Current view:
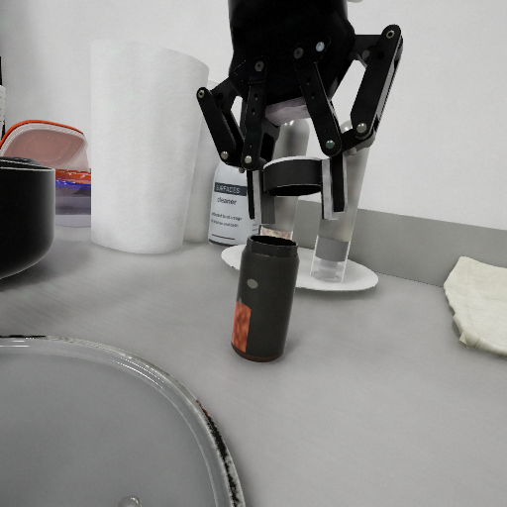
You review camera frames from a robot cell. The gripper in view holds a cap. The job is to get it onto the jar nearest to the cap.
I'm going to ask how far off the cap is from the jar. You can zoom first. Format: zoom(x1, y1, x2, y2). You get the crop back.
zoom(210, 150, 360, 300)
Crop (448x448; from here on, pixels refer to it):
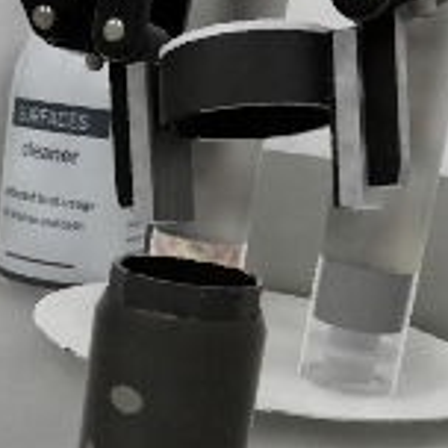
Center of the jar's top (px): [187, 270]
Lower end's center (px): [253, 123]
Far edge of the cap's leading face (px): [252, 140]
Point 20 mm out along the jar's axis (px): [200, 184]
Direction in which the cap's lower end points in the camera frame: [0.04, 1.00, 0.00]
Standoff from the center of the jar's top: 35 mm
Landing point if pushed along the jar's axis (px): [229, 275]
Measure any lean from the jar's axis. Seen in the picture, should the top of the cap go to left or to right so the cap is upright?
right
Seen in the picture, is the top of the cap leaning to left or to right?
left
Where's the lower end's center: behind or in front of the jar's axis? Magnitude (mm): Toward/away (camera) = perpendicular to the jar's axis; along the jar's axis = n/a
Can't tell exactly from this view: somewhere between 7 mm in front and 9 mm behind. I'd look again from closer, or from another side.
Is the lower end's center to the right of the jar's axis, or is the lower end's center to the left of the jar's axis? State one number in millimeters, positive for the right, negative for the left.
+10
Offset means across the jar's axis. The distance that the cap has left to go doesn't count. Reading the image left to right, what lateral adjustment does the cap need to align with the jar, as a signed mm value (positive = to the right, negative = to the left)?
-10 mm
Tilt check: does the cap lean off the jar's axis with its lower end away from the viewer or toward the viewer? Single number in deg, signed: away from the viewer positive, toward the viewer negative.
-12.4
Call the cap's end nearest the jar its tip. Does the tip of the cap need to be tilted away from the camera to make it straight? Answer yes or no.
yes
